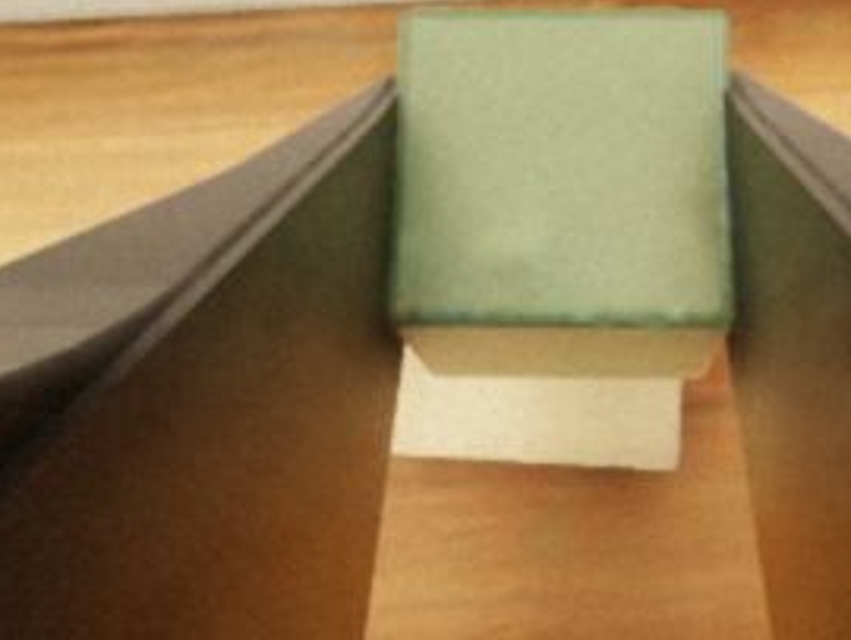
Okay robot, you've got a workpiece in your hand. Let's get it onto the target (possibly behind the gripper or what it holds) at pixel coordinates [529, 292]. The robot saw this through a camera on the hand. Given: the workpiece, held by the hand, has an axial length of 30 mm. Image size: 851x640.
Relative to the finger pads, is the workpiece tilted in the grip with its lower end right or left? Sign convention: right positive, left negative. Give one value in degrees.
+0.1

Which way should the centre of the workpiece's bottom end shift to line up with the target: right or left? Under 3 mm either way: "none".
left

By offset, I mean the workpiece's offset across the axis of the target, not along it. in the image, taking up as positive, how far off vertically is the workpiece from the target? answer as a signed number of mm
+2.4 mm

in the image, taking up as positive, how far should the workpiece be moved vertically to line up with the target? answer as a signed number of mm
-2.4 mm

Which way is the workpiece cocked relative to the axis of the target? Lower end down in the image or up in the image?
down

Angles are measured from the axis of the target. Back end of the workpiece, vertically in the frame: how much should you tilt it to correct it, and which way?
7.0°, down

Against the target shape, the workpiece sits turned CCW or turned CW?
CCW

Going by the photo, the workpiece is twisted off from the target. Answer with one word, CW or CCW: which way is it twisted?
CCW

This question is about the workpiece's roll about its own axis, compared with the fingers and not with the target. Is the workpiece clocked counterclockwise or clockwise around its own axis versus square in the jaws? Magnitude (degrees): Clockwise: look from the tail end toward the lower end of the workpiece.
1.4° clockwise
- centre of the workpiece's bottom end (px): (568, 245)
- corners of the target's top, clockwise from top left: (383, 125), (692, 138), (683, 469), (359, 453)
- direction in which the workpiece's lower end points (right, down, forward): [0.03, 0.29, 0.96]

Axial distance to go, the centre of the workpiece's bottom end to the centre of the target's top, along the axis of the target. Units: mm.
Hard to tell when looking along the axis: roughly 28 to 45 mm. A look from the side would settle it.
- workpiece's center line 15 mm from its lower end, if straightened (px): (567, 225)
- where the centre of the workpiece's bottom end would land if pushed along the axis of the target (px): (569, 275)
